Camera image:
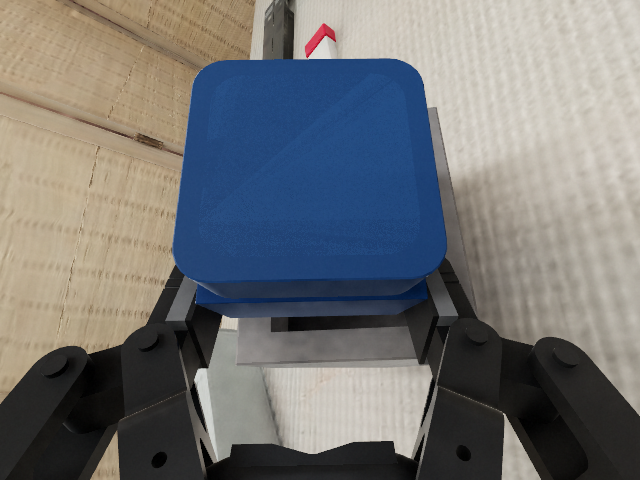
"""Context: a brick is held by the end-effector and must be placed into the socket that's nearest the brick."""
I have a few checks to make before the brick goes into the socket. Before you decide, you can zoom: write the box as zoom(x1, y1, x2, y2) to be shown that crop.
zoom(140, 50, 490, 400)
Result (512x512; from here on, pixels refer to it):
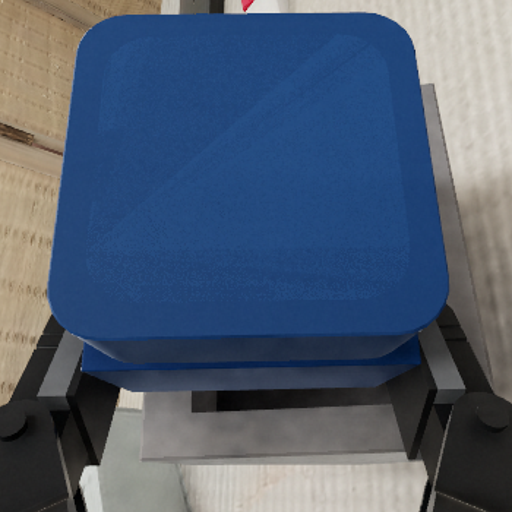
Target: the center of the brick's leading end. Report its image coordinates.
(252, 273)
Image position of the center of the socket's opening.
(300, 296)
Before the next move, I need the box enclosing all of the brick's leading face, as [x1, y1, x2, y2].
[130, 171, 377, 392]
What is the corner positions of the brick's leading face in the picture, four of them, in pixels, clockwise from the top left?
(144, 174), (357, 171), (377, 387), (130, 392)
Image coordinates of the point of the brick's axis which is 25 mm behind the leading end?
(251, 237)
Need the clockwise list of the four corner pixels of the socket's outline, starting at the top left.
(195, 210), (396, 193), (428, 402), (191, 413)
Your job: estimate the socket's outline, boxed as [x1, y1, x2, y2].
[191, 193, 428, 413]
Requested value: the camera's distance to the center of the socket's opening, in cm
14.6 cm
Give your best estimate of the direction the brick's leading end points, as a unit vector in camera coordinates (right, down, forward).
[0.00, 0.32, 0.95]
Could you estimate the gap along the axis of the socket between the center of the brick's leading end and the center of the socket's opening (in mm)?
12.6 mm
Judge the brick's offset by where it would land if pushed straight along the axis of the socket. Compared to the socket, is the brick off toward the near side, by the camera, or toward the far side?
Toward the far side, 5.4 mm.
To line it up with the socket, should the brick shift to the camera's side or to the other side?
the camera's side
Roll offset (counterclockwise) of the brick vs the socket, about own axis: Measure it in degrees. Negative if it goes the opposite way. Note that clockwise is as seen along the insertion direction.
-1
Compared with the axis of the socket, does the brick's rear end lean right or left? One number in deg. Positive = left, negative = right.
-6
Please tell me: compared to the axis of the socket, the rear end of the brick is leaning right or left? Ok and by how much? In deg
right, 6 degrees
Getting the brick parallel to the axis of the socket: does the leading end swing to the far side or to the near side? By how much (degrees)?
near side, 4 degrees
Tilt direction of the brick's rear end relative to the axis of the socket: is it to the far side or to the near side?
near side
